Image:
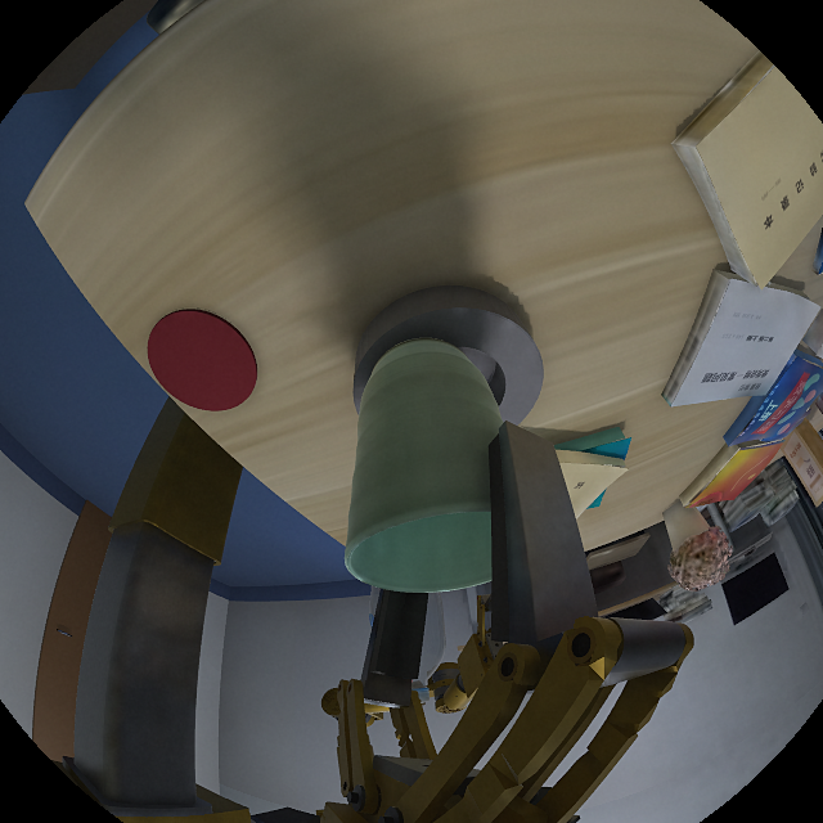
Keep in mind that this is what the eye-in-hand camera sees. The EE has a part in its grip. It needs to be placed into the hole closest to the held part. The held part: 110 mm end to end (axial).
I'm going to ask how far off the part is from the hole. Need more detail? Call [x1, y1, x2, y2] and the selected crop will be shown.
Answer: [210, 220, 710, 720]
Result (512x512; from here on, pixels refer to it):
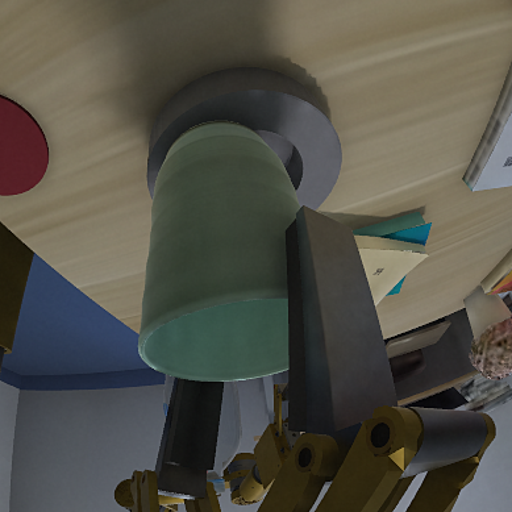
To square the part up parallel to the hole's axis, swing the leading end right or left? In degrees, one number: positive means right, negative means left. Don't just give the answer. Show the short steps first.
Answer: Leading end at (217, 165)
50 mm back along its center line: (226, 231)
If it were straight, that would be at (227, 232)
The difference has a component of 0.5 px left
At about 2.1 px/mm, that's 0.5 / 2.1 = 0.2 mm
Its back end leans asin(0.2 / 50) = 0° that way
Final answer: 0
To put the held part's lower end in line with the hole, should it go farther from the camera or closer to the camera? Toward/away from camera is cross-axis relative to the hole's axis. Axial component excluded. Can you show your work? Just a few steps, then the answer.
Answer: Leading end at (217, 165), hole at (247, 179)
Gap along the axis ≈ 5.1 mm
Pushed straight in, it lands at (216, 159)
Its miss has a component of 25.4 px closer to the camera
Scale that way ≈ 1.24 px/mm
Offset = 25.4 / 1.24 = 20.5 mm
Final answer: farther
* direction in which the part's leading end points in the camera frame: [-0.06, -0.69, 0.72]
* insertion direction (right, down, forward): [-0.07, -0.70, 0.71]
